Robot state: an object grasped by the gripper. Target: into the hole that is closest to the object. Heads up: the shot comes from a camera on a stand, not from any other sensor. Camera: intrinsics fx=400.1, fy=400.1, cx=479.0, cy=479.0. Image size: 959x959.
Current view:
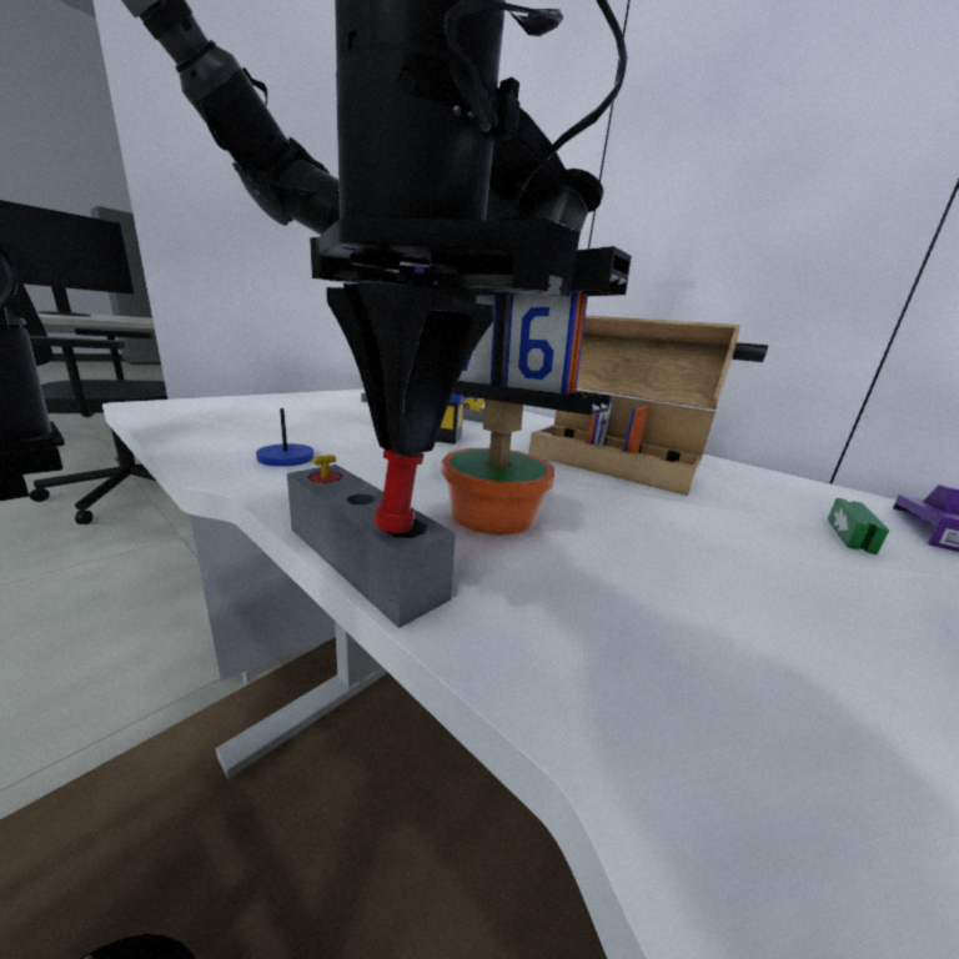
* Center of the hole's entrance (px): [406, 527]
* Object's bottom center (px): [393, 525]
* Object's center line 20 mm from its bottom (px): [398, 489]
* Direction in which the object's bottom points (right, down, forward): [-0.19, 0.95, 0.26]
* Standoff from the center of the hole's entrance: 3.4 mm
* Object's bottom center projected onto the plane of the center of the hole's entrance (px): [393, 531]
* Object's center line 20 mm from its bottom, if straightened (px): [393, 490]

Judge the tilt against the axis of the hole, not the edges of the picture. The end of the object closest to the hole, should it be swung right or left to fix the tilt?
It should be swung right.

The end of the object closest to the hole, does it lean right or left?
It leans left.

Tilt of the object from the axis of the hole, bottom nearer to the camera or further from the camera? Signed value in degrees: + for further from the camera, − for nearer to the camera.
-4

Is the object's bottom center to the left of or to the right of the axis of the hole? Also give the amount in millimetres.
6.6 mm left
